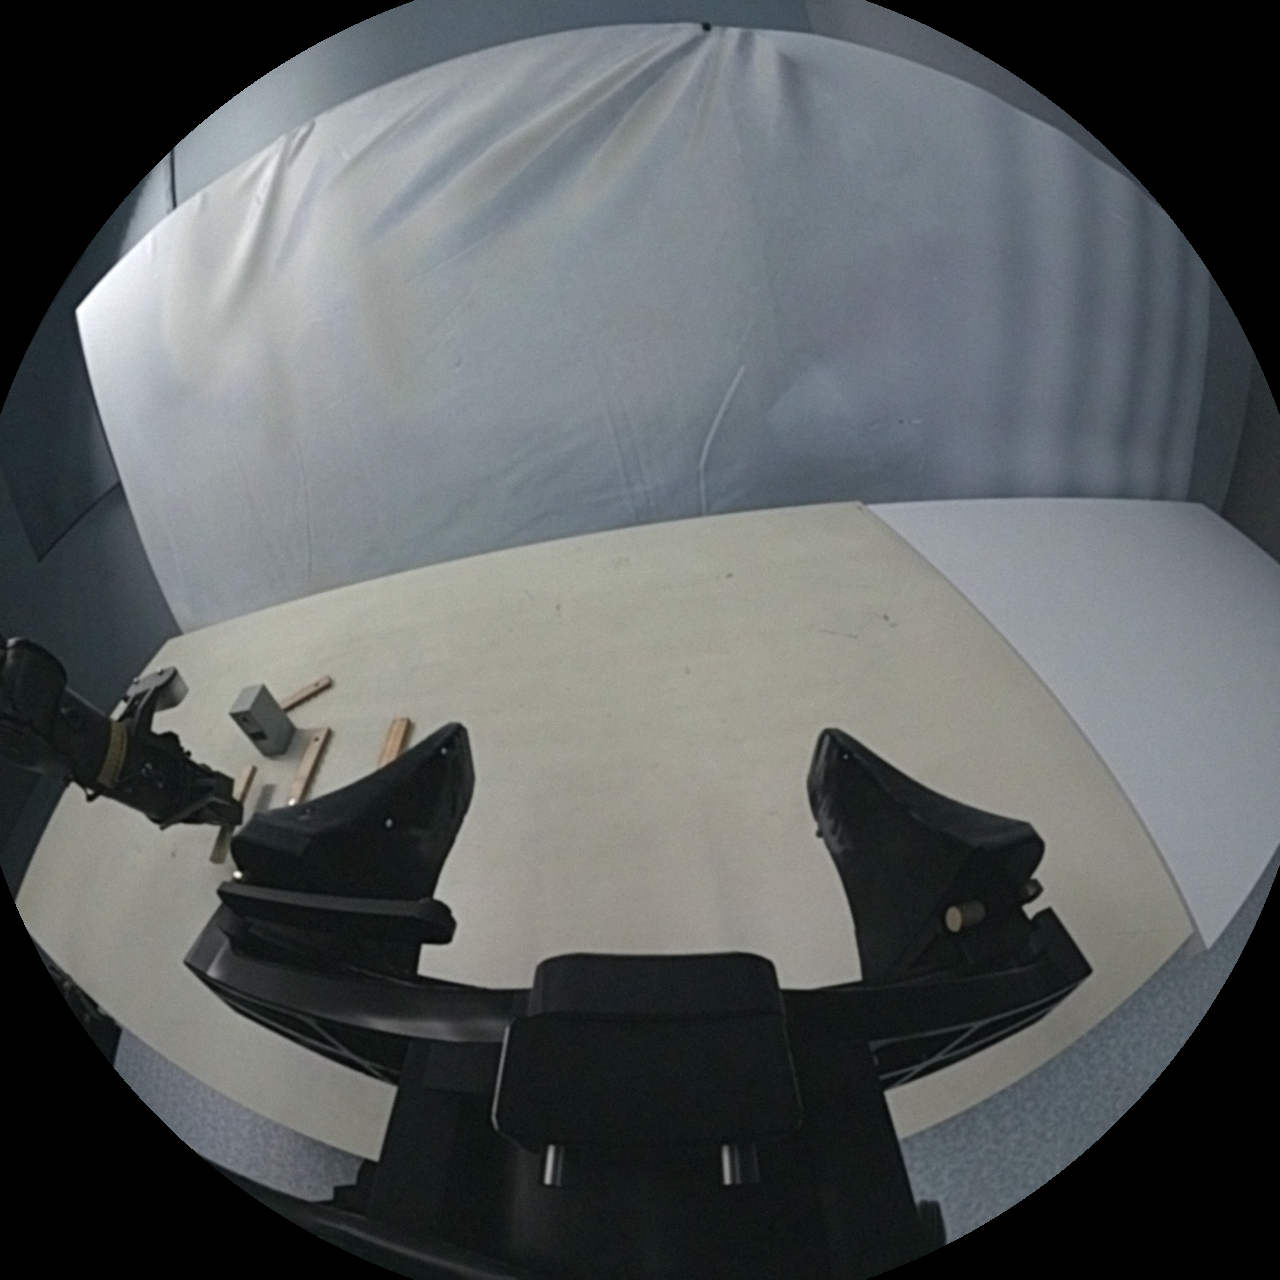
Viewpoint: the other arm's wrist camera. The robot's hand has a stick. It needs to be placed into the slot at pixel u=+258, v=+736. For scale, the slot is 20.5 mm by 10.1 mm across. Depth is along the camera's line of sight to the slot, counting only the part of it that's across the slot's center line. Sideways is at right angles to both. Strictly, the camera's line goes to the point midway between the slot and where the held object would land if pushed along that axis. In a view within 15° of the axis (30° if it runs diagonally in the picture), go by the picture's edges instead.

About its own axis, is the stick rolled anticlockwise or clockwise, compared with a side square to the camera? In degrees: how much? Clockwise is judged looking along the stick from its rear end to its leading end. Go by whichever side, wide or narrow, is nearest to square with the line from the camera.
Unclear from this view: somewhere between 45° clockwise and 17° clockwise. A closer look or another angle would help.
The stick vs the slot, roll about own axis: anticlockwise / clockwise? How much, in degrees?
Unclear from this view: somewhere between 1° anticlockwise and 29° anticlockwise. A closer look or another angle would help.
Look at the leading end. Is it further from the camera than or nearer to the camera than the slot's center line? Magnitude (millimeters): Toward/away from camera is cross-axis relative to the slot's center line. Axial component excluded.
Further, 7.4 mm
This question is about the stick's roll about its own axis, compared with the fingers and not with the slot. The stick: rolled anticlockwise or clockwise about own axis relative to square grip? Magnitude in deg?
Unclear from this view: probably between 16° clockwise and 12° anticlockwise. I'd look again from closer, or from another side.
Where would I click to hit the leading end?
(251, 767)
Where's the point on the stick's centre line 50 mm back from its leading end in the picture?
(234, 808)
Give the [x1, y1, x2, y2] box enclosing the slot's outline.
[249, 732, 267, 740]
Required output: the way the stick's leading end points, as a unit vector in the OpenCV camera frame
[-0.16, -0.61, 0.78]
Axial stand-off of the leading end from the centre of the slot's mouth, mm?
33.1 mm
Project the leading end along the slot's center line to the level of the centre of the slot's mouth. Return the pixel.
(262, 742)
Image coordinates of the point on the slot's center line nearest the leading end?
(246, 761)
